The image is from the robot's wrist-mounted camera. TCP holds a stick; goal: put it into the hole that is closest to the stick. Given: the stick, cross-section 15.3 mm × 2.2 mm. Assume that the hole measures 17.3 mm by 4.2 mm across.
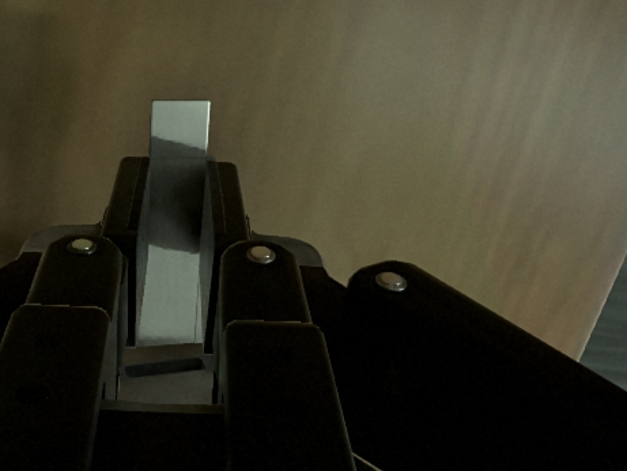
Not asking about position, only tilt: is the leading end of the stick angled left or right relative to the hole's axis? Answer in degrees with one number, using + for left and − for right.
0
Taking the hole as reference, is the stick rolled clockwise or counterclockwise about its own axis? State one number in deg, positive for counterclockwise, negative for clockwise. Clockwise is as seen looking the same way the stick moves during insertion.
-2
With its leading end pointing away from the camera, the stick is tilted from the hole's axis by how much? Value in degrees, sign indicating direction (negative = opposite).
-3
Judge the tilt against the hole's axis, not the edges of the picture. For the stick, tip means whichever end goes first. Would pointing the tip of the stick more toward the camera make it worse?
Yes
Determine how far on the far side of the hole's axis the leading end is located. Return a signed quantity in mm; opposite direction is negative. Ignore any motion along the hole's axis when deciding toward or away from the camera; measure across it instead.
4.5
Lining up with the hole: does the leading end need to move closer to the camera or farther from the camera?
Closer
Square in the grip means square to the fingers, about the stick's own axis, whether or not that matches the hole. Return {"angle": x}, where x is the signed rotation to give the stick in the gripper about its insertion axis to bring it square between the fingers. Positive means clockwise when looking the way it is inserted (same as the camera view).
{"angle": 13}
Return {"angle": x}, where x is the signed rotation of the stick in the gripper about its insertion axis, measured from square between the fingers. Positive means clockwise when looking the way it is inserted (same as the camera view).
{"angle": -13}
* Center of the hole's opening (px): (165, 367)
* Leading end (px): (168, 342)
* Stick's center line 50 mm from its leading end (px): (180, 126)
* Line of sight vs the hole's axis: 53°
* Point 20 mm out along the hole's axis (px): (168, 287)
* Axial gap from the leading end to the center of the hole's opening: 3.2 mm
